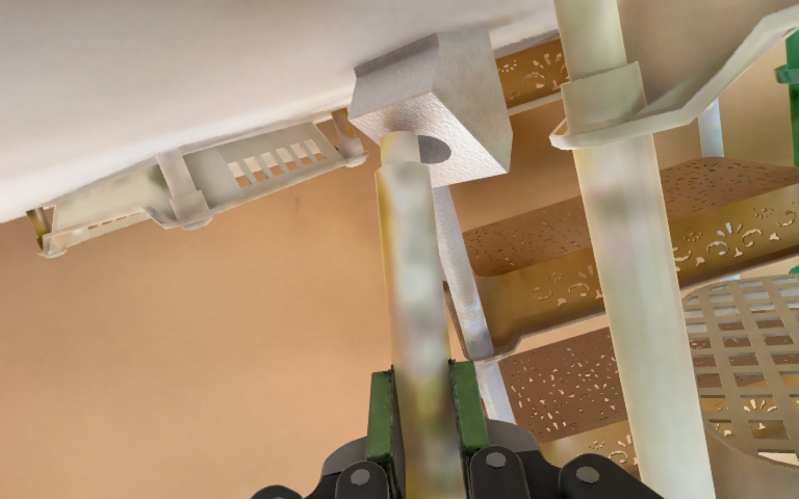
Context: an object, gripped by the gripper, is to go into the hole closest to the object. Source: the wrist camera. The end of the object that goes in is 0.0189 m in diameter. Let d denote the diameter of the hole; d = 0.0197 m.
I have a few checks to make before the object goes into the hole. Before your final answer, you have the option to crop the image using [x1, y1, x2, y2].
[160, 30, 540, 410]
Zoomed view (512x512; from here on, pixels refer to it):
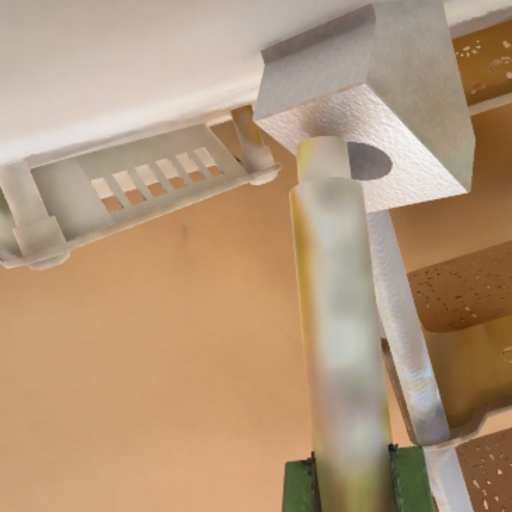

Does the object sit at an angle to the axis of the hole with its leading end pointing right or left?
left

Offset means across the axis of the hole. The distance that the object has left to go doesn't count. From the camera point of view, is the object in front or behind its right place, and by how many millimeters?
In front, 11.9 mm

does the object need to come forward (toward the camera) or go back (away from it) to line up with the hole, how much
back, 11.9 mm

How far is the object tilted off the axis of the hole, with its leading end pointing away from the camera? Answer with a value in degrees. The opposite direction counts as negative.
-9
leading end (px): (321, 146)
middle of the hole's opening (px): (357, 162)
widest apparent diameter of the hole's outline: 71 px
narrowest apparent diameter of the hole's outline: 38 px
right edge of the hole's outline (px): (392, 168)
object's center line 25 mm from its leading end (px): (330, 239)
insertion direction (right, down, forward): [0.16, -0.93, 0.34]
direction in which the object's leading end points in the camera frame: [-0.10, -0.98, 0.17]
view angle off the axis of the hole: 59 degrees
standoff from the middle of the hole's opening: 4.6 mm
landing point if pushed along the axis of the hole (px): (324, 131)
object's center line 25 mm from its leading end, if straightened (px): (305, 233)
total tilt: 18 degrees
